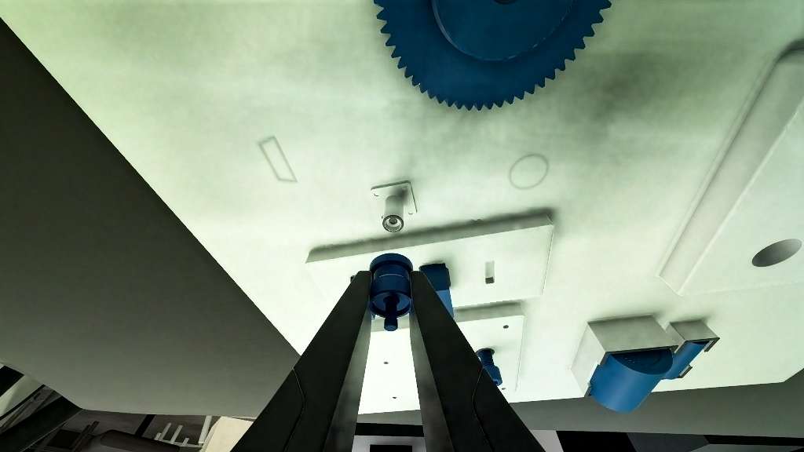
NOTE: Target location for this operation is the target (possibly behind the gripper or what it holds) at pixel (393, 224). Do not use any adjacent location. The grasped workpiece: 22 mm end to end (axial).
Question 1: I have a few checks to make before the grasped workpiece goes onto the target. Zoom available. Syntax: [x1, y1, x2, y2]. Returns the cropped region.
[340, 150, 540, 350]
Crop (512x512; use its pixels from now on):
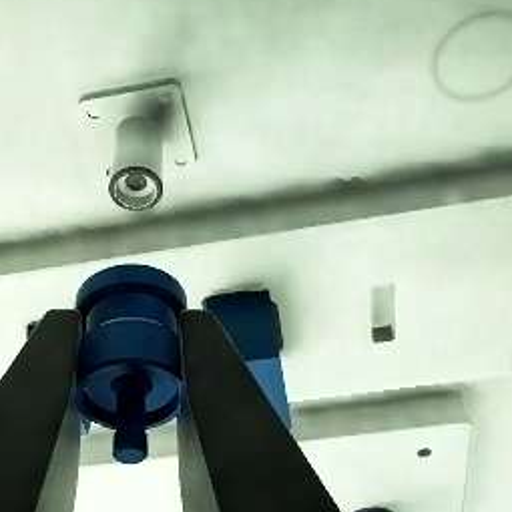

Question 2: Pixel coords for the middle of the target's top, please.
(135, 190)

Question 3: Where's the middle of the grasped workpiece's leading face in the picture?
(131, 301)

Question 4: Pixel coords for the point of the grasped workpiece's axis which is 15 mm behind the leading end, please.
(129, 397)

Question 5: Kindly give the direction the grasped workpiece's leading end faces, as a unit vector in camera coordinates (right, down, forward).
[-0.02, -0.61, 0.79]

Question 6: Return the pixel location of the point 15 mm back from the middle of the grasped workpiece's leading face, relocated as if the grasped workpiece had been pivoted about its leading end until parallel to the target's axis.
(126, 396)

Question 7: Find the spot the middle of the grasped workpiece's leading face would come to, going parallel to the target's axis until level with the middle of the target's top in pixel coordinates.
(136, 208)

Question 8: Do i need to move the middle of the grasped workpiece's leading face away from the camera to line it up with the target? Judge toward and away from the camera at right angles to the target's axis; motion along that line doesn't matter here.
no

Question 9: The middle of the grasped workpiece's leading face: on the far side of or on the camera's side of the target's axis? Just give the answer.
far side

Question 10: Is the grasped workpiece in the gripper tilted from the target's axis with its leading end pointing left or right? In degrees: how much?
1 deg left
